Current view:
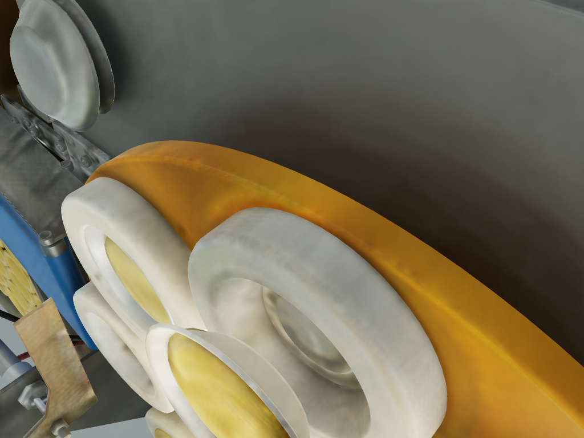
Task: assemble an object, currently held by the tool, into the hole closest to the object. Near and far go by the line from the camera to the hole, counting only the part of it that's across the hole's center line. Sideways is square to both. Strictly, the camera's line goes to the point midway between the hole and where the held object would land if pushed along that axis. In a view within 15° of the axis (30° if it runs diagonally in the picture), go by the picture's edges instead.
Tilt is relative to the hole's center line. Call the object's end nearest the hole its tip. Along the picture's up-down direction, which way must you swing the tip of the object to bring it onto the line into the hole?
Downward
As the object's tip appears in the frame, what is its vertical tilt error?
Tip tilted up
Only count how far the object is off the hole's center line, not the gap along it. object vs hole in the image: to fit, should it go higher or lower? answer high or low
low
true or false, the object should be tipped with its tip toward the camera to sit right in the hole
true
